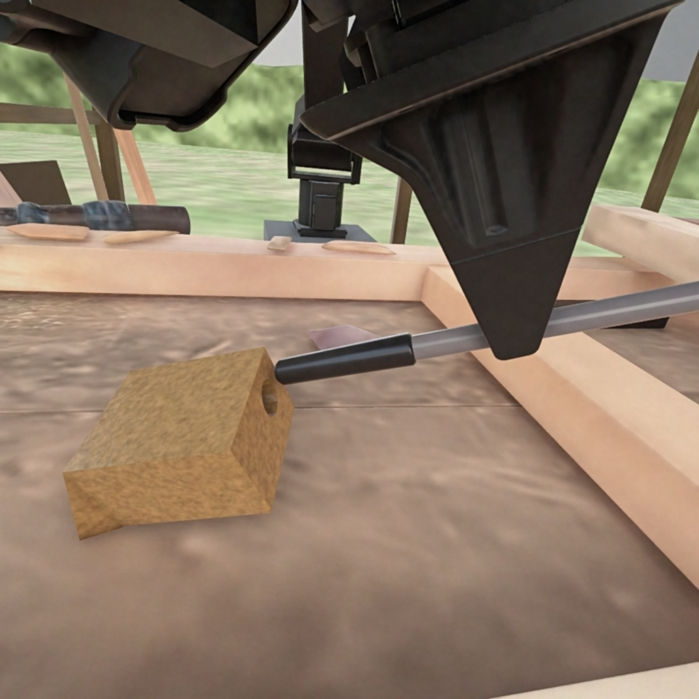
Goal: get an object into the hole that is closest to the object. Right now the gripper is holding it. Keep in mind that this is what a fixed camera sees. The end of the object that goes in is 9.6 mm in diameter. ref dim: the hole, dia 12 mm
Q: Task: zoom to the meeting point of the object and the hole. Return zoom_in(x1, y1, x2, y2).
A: zoom_in(200, 290, 370, 460)
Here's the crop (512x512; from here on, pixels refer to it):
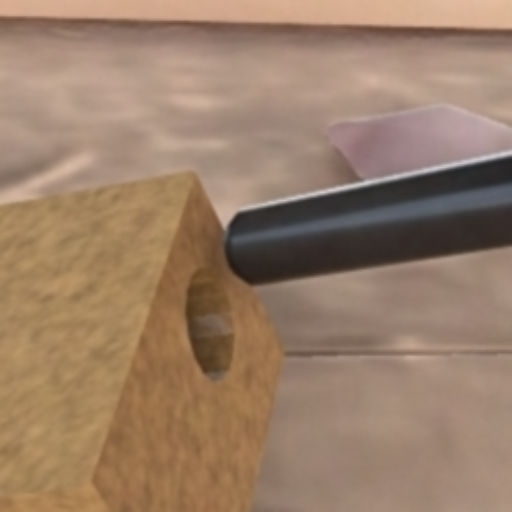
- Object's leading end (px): [236, 250]
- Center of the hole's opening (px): [210, 323]
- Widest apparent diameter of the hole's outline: 114 px
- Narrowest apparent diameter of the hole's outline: 47 px
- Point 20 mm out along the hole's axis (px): [389, 296]
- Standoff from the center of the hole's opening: 4 mm
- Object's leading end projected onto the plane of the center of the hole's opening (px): [197, 256]
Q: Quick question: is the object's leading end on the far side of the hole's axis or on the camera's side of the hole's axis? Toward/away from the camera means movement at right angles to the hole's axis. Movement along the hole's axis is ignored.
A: Camera's side
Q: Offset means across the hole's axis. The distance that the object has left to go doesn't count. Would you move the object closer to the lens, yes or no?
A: No
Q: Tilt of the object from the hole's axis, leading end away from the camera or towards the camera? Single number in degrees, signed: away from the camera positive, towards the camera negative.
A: 1
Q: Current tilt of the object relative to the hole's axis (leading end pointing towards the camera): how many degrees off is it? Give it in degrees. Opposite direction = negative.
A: -1
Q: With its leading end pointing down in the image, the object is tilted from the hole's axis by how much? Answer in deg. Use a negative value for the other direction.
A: 1
